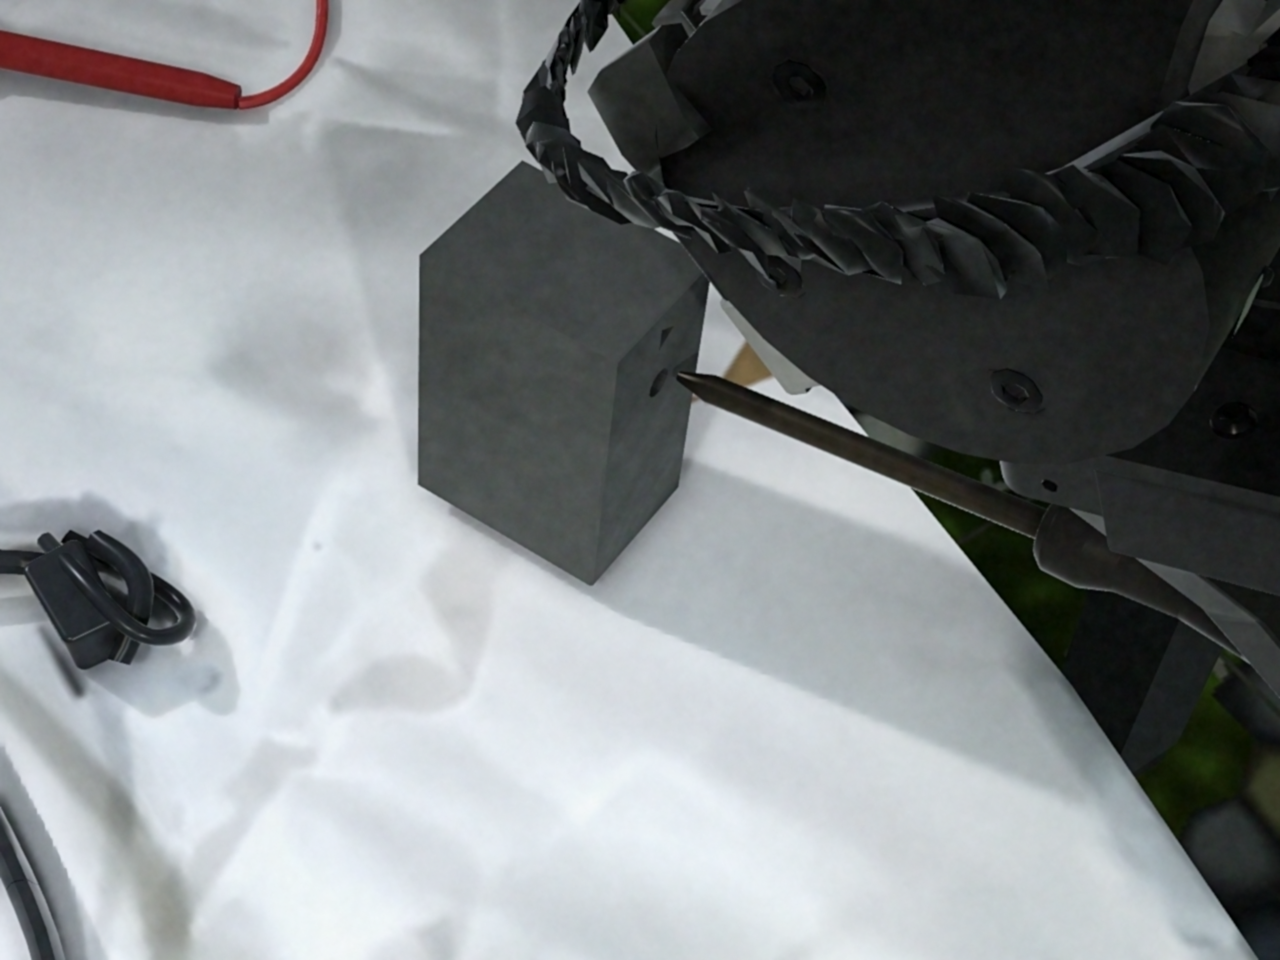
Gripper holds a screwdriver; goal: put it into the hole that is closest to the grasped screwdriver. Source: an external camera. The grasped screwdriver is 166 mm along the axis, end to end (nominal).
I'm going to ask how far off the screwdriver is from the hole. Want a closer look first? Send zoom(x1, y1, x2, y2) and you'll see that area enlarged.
zoom(620, 290, 820, 490)
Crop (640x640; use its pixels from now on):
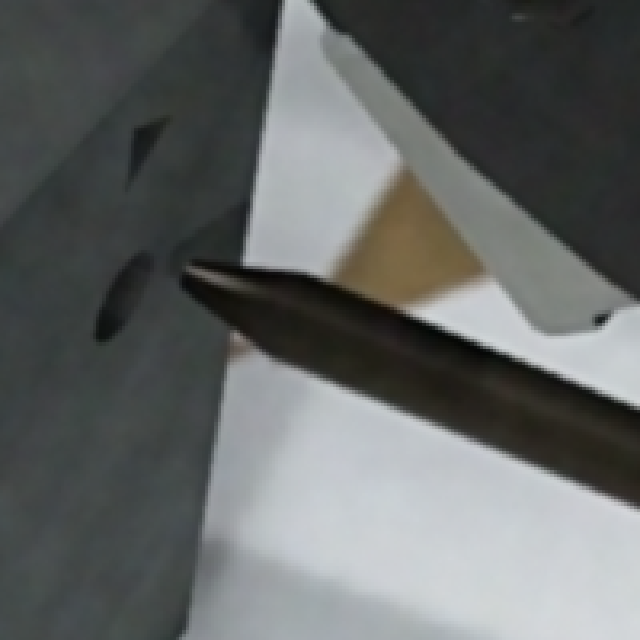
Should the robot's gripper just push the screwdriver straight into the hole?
No. Tilt the screwdriver's rear end 6° toward the bottom of the picture and 5° further from the camera, pivoting on its leading end. Shift the screwdriver 3.0 mm toward the bottom of the picture and 2.4 mm nearer to the camera. Then slide it straight in.
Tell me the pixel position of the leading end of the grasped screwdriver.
[188, 275]
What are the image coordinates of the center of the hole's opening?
[124, 296]
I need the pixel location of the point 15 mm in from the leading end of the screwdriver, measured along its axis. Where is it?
[401, 362]
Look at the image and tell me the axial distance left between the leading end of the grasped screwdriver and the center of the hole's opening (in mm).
2.2
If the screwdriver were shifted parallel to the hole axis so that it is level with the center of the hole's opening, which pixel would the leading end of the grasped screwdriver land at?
[158, 258]
